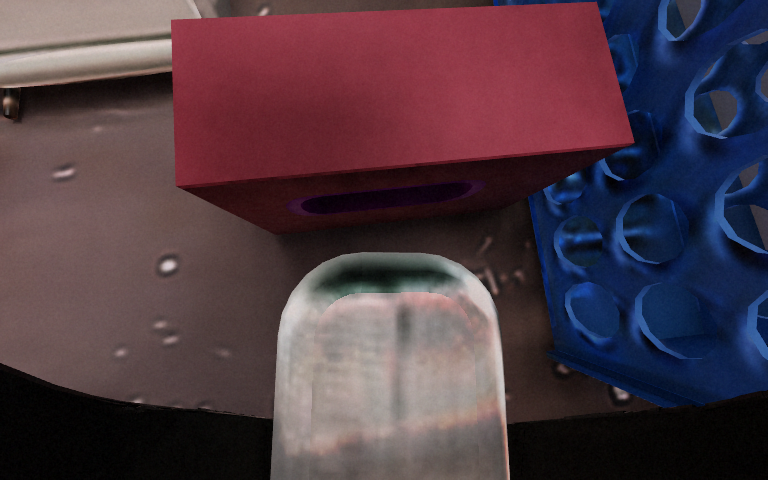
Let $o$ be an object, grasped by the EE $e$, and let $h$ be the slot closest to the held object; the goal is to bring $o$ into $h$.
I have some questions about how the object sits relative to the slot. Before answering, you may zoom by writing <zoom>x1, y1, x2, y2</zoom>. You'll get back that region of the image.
<zoom>120, 20, 580, 480</zoom>
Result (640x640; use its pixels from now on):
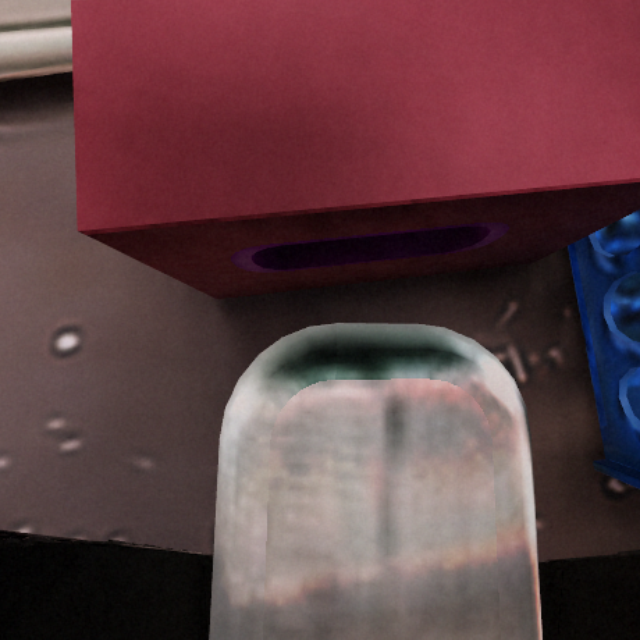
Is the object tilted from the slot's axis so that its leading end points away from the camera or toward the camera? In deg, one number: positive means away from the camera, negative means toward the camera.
0
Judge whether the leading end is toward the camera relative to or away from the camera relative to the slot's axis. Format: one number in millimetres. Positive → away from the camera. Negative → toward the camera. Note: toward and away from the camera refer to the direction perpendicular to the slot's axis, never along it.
-16.6
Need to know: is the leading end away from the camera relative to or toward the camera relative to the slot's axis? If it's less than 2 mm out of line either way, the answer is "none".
Toward
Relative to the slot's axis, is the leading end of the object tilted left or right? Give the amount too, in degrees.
Right, 8°
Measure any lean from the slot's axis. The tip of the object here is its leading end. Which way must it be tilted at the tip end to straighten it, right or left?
left
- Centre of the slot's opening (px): [372, 249]
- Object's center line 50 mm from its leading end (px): [377, 580]
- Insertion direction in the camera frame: [-0.13, -0.98, 0.13]
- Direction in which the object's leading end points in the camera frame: [0.00, -0.99, 0.13]
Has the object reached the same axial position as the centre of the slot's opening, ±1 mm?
No
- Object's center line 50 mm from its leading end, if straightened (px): [411, 578]
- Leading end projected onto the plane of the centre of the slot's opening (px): [364, 229]
